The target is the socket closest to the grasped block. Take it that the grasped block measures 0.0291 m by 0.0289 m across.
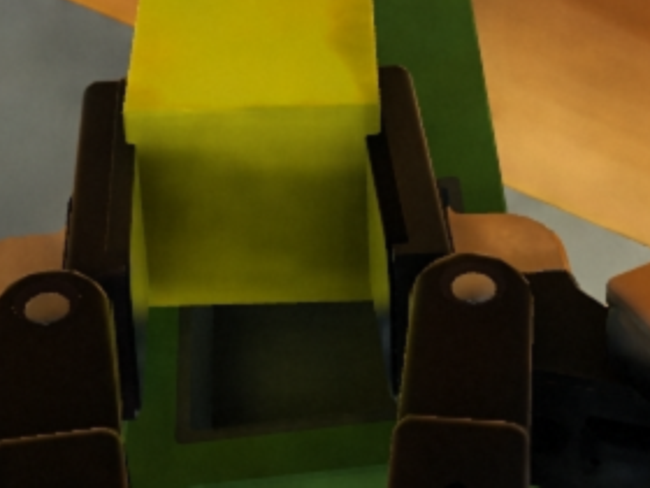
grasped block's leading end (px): [264, 228]
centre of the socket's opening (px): [325, 302]
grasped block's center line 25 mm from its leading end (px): [255, 66]
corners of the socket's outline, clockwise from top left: [193, 217], [447, 186], [476, 398], [189, 431]
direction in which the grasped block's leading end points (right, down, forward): [0.04, 0.87, 0.50]
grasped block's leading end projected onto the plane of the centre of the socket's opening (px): [270, 254]
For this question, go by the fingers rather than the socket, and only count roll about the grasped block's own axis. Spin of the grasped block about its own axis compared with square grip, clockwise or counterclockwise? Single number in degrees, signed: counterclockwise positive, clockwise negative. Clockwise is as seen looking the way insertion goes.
-0.7
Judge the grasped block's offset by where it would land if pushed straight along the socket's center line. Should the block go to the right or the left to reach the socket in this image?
The right
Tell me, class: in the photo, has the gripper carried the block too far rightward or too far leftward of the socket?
It has carried it too far leftward.
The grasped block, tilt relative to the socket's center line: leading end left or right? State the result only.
left
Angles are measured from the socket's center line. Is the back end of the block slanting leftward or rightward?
It slants rightward.
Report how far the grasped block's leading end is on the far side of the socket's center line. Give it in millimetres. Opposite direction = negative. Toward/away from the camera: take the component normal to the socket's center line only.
+9.8
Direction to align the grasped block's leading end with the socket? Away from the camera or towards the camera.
towards
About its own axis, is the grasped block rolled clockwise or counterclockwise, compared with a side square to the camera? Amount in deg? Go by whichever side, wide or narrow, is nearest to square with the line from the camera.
clockwise, 3.0°
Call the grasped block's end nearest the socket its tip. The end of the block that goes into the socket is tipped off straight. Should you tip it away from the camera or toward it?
away
